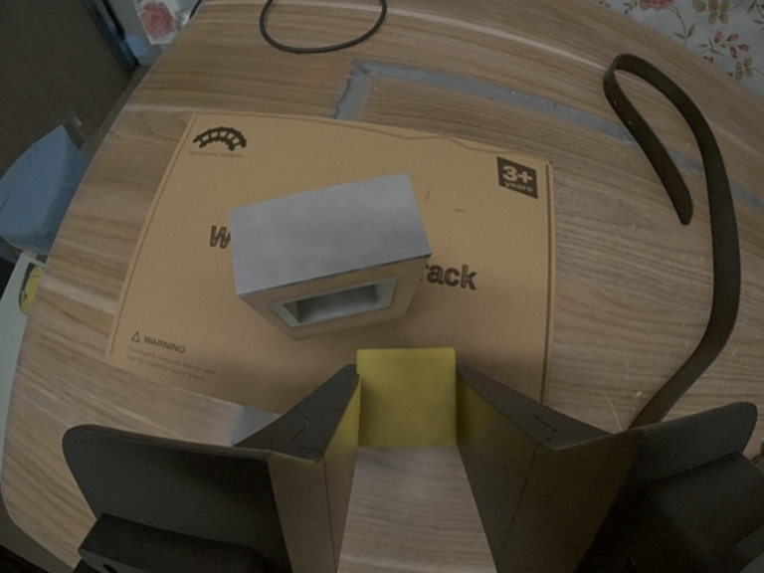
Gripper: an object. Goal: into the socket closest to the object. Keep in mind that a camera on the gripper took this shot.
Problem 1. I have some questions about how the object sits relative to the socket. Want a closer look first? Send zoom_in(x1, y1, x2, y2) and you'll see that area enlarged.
zoom_in(180, 120, 580, 520)
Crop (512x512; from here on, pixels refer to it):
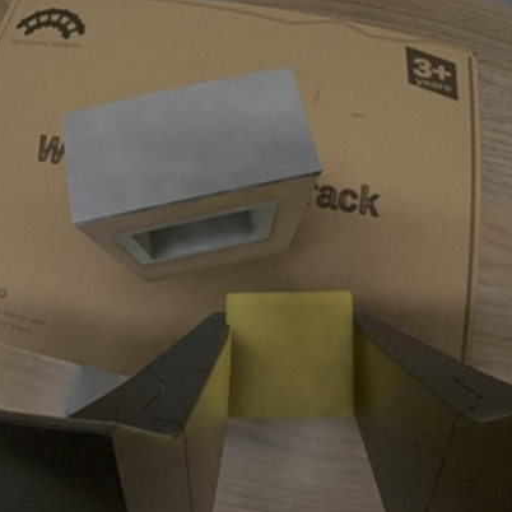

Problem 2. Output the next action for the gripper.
Tilt the object's rear end 13° right, pivoting on its leading end. Twist it 8° clockwise, as seen from its rear end. Move the object 17 mm left and 1 mm toward the camera. Then slide it straight in.

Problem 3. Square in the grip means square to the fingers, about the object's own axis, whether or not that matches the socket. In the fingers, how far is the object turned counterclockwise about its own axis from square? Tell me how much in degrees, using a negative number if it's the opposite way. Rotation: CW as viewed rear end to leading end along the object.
8
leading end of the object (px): [290, 298]
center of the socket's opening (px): [200, 236]
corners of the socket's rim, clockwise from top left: [130, 234], [261, 206], [256, 237], [153, 260]
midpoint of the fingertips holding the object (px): [278, 334]
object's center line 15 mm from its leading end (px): [291, 365]
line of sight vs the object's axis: 84°
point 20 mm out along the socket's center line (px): [219, 322]
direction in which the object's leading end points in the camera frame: [0.00, -0.96, 0.28]
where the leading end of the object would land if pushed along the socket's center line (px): [271, 221]
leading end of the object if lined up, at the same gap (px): [217, 315]
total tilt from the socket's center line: 13°
